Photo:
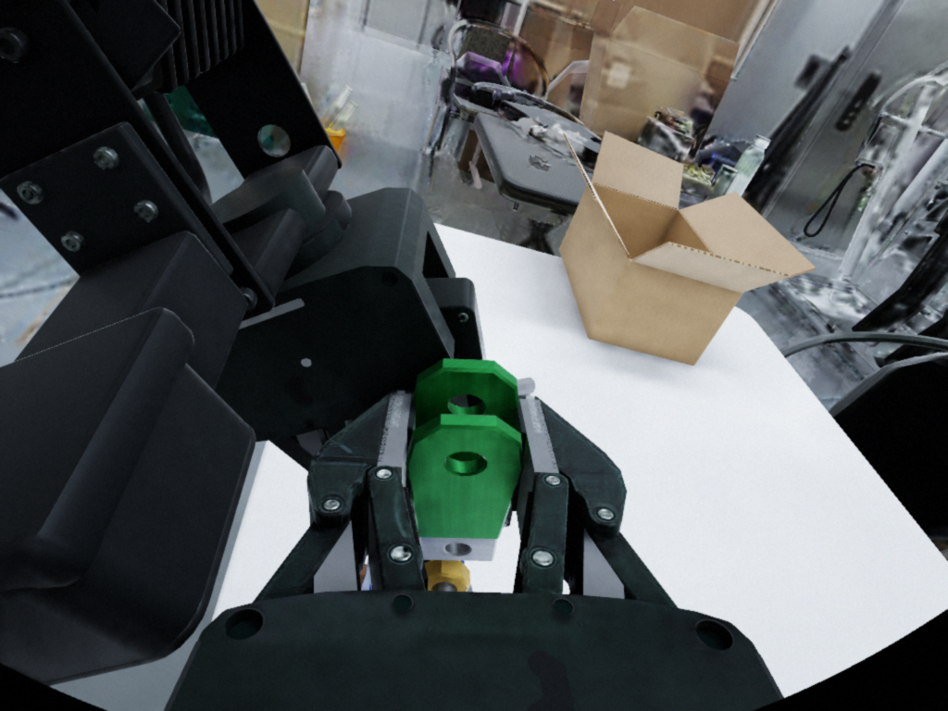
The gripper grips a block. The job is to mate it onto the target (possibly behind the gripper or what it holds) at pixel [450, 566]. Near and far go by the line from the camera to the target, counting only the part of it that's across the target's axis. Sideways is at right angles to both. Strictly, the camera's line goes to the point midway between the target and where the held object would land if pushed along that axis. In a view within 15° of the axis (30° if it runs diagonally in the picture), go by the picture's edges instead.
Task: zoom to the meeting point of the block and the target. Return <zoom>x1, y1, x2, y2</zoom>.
<zoom>360, 440, 510, 590</zoom>
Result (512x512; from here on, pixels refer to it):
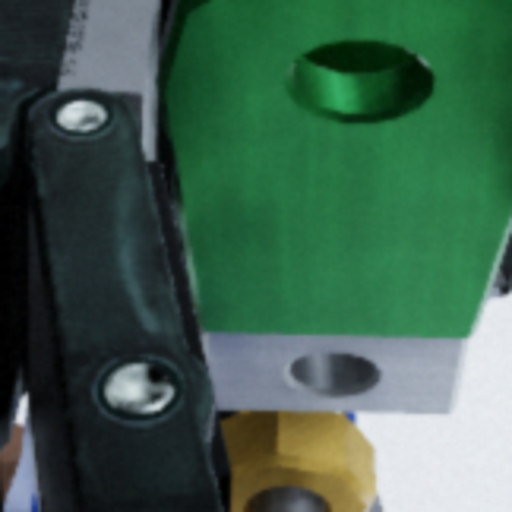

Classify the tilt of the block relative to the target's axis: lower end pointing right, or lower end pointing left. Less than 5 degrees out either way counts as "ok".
right

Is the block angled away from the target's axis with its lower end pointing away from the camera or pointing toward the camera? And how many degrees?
away, 15 degrees

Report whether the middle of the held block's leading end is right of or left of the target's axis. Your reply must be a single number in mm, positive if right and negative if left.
-3.1
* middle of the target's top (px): (310,432)
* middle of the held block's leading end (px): (329,326)
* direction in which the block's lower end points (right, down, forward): [-0.06, 0.69, 0.72]
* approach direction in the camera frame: [-0.31, 0.77, 0.56]

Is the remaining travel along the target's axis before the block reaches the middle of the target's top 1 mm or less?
no
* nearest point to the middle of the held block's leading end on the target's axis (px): (353,346)
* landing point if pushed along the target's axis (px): (288,412)
